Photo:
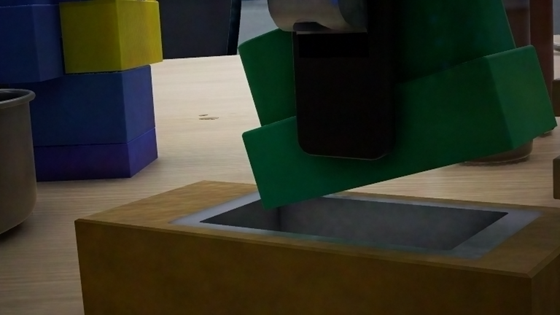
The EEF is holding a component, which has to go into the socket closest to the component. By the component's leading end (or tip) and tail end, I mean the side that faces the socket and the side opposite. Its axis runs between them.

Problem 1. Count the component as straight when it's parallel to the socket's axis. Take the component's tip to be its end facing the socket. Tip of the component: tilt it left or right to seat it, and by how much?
Left by 14°

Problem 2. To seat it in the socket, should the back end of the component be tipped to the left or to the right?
right

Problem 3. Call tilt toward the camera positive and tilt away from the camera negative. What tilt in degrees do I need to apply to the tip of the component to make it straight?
-7°

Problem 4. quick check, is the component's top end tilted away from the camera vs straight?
yes

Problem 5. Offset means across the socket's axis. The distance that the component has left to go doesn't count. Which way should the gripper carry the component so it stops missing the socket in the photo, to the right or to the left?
It should carry it to the left.

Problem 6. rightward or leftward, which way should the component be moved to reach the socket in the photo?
leftward
